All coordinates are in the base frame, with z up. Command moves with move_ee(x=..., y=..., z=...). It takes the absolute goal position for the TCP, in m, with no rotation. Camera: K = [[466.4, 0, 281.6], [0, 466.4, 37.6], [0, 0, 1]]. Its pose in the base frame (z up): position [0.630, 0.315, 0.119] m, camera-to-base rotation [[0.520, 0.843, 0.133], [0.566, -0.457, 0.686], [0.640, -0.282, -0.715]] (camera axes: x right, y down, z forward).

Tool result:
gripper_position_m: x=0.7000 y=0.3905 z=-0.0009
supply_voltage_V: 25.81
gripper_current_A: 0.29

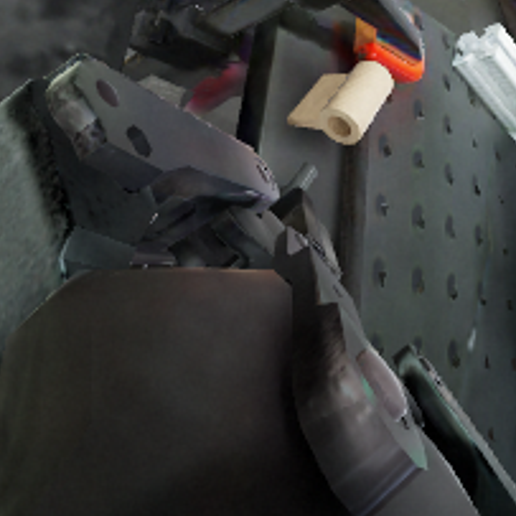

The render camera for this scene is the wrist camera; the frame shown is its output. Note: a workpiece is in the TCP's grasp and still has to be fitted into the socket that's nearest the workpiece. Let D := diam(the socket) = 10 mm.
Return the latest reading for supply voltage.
25.81 V
